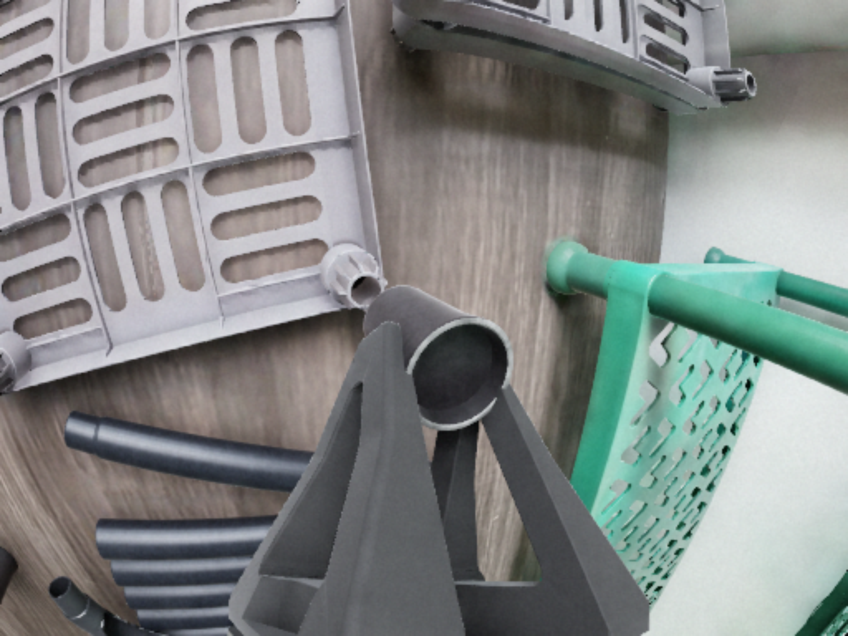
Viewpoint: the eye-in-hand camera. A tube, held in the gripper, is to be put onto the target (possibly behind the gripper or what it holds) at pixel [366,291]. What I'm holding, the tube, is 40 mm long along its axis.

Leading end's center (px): [398, 320]
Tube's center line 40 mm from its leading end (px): [462, 377]
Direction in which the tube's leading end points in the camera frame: [-0.41, -0.31, 0.86]
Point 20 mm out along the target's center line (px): [381, 305]
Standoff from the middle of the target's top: 3.2 cm
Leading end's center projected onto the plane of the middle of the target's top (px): [371, 295]
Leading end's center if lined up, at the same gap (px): [391, 315]
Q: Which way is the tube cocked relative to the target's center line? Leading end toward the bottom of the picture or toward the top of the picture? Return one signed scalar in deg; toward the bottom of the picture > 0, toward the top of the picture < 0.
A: -2
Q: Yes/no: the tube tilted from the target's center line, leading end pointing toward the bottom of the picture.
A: No
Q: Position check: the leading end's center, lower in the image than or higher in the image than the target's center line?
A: Lower
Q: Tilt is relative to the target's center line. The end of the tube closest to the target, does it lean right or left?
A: It leans left.
